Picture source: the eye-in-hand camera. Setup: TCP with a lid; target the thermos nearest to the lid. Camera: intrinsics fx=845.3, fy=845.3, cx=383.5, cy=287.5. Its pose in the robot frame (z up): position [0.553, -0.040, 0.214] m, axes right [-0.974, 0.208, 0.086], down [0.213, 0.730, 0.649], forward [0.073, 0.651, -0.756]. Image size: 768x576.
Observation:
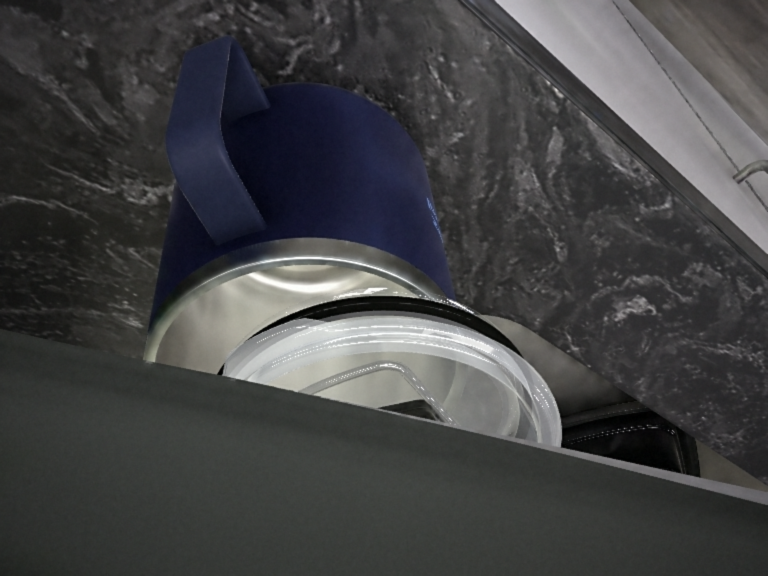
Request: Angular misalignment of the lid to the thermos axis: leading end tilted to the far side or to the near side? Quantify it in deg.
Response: 0 deg

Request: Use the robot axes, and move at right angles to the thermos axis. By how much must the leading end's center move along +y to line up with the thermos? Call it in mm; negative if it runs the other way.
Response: 5

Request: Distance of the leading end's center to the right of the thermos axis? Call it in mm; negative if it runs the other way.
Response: 16

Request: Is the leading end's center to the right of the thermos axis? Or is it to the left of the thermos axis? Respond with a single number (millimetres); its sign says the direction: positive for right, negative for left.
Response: 16

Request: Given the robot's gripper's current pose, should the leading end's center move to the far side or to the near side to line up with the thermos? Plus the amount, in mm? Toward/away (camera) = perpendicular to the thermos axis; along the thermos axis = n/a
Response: 8 mm to the far side

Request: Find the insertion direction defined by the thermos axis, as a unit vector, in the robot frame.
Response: [0.00, 0.00, -1.00]

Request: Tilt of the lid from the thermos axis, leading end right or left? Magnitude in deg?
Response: 0 deg

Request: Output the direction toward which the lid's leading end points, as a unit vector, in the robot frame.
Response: [-0.01, 0.01, -1.00]
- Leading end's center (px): [370, 400]
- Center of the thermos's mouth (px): [308, 383]
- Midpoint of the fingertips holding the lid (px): [212, 415]
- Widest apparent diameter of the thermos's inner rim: 305 px
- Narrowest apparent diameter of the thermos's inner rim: 209 px
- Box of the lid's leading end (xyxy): [216, 283, 521, 492]
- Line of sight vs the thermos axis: 47 deg
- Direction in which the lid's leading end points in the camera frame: [-0.08, -0.65, 0.76]
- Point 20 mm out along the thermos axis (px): [309, 440]
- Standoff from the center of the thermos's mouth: 15 mm
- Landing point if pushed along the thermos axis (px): [366, 358]
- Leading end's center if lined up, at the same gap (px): [309, 425]
